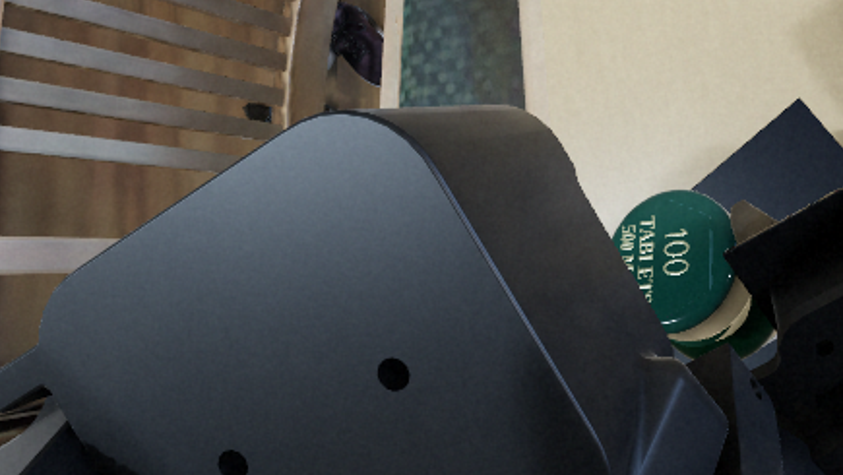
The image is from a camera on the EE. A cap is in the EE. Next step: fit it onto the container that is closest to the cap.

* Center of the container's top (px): [693, 300]
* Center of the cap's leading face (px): [693, 272]
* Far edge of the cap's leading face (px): [633, 283]
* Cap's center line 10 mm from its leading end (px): [679, 264]
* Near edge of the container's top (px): [737, 293]
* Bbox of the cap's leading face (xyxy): [633, 207, 758, 341]
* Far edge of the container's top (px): [650, 306]
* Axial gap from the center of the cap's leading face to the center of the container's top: 31 mm
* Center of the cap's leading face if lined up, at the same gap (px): [660, 306]
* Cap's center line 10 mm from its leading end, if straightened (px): [682, 273]
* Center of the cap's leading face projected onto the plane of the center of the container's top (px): [722, 269]
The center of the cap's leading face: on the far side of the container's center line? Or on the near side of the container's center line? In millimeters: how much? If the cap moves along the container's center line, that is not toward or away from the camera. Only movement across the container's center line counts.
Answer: Near side, 12 mm
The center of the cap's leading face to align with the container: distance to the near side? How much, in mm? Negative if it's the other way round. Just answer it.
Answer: -12
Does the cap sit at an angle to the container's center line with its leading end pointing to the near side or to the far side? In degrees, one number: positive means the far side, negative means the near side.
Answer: -4.6
